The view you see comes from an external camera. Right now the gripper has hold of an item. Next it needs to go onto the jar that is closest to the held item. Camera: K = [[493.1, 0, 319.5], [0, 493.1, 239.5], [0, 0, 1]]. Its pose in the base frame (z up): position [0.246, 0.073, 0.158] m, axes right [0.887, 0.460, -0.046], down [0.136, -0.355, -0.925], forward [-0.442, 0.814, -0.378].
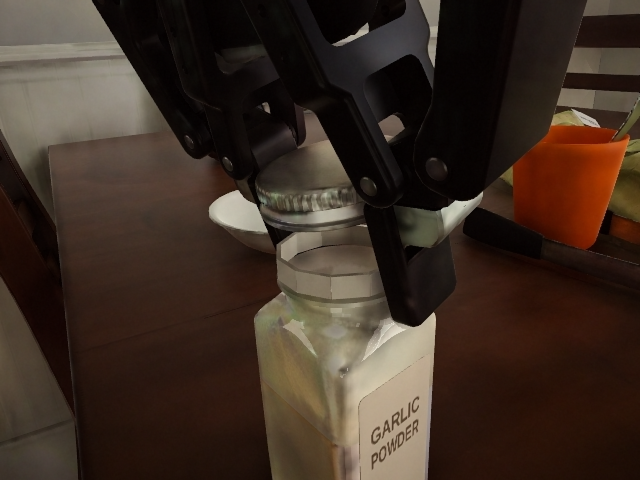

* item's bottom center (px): (339, 194)
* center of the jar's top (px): (341, 246)
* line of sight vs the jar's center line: 67 degrees
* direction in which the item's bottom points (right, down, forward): [0.21, 0.86, 0.46]
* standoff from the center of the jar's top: 16 mm
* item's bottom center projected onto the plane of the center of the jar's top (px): (341, 246)
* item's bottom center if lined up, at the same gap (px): (340, 194)
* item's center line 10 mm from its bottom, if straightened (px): (338, 158)
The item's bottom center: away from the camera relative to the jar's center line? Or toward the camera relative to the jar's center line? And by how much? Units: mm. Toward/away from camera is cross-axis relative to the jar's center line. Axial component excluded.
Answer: 0 mm
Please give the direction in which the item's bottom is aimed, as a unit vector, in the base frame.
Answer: [0.10, 0.16, -0.98]
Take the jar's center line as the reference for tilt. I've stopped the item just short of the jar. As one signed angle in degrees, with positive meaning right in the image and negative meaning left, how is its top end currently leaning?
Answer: -9°
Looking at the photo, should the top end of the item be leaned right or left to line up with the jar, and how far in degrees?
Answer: Right, 9°
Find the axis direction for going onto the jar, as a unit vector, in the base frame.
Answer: [0.00, 0.00, -1.00]
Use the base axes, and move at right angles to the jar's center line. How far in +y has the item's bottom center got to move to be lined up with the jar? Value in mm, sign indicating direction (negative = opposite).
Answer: 0
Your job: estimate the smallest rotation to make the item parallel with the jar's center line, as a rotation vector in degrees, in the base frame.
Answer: [-9, 6, 0]
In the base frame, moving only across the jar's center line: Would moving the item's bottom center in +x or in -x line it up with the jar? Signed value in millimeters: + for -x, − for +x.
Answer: 0
